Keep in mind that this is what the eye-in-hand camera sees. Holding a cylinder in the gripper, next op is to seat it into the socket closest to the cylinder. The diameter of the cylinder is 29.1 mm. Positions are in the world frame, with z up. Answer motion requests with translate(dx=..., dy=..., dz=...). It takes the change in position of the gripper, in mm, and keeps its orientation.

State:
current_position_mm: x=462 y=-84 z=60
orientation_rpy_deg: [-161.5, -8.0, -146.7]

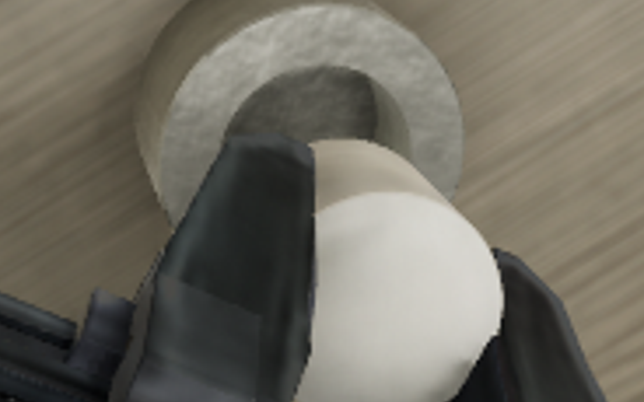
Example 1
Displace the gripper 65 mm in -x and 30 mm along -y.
translate(dx=-65, dy=-30, dz=0)
